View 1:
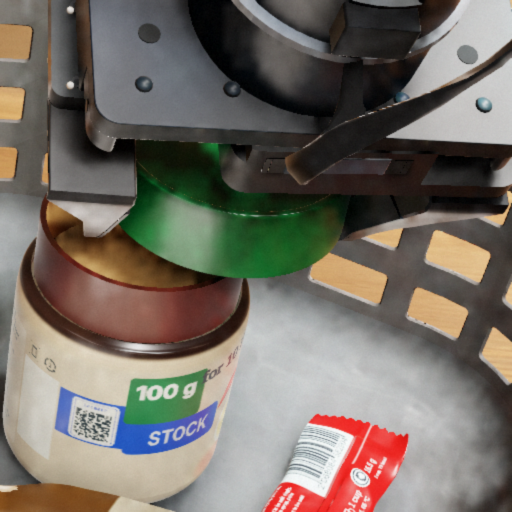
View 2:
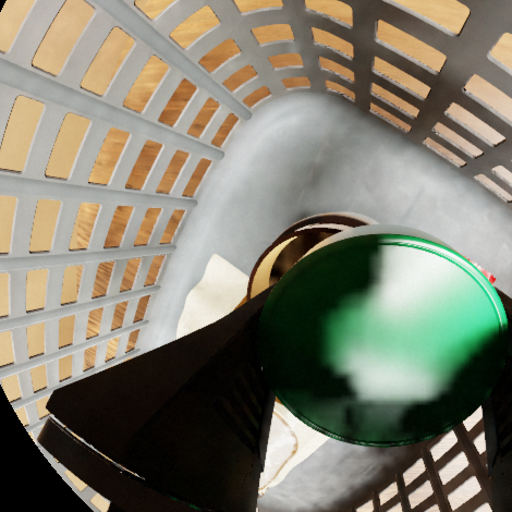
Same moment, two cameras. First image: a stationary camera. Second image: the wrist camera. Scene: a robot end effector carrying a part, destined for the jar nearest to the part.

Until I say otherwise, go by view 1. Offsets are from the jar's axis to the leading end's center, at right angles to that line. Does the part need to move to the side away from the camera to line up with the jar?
No
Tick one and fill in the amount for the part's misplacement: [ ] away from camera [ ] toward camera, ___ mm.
Away from camera, 3.8 mm
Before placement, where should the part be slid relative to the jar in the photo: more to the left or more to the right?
It should be slid more to the left.
